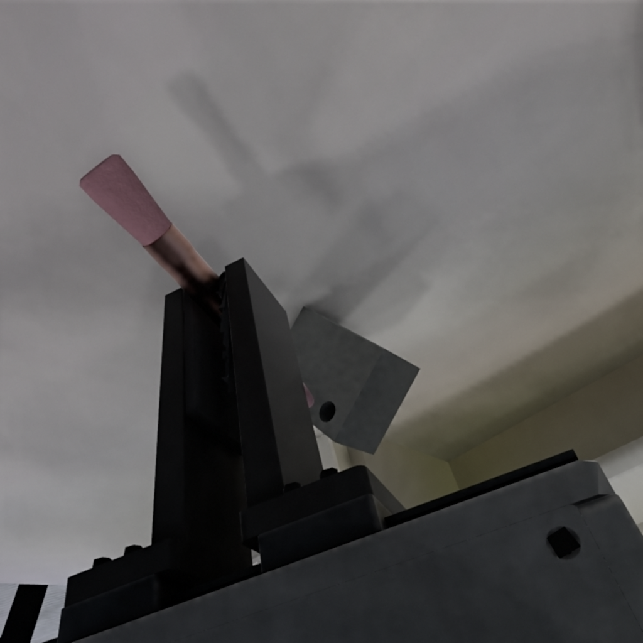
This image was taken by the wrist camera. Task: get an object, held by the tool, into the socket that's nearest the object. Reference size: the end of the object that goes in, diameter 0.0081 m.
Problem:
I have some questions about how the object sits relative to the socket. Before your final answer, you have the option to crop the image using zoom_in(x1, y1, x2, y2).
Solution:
zoom_in(260, 350, 360, 450)
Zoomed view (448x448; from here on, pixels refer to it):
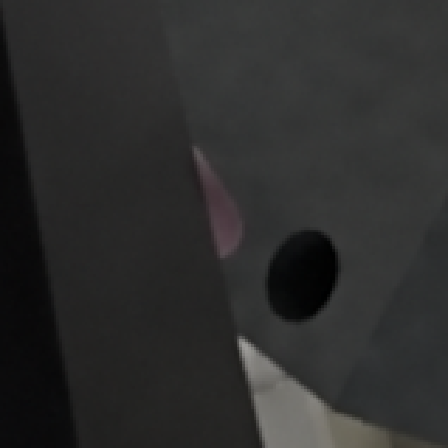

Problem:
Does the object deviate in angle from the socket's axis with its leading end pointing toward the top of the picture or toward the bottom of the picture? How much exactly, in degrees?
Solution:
down, 17°

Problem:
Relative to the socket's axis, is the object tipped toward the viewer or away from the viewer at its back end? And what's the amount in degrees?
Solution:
toward, 9°

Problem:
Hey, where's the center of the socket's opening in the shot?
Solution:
(302, 275)

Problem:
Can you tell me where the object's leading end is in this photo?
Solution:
(223, 241)

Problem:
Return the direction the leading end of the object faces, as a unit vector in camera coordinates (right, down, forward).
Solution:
[0.41, 0.58, 0.70]

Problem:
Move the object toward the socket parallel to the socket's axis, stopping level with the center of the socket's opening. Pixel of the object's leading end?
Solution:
(305, 271)
